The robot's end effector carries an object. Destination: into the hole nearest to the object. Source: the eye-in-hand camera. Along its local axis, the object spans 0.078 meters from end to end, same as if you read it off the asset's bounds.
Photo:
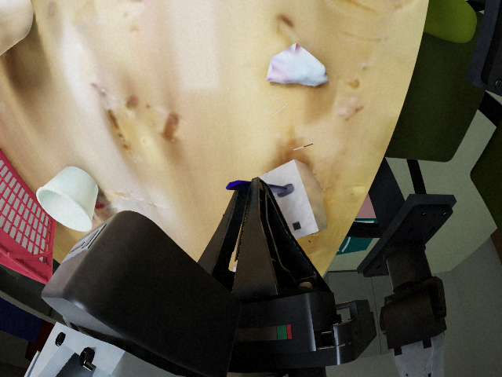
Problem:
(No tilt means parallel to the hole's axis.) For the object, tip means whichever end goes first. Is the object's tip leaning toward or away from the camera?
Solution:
It's leaning away from the camera.
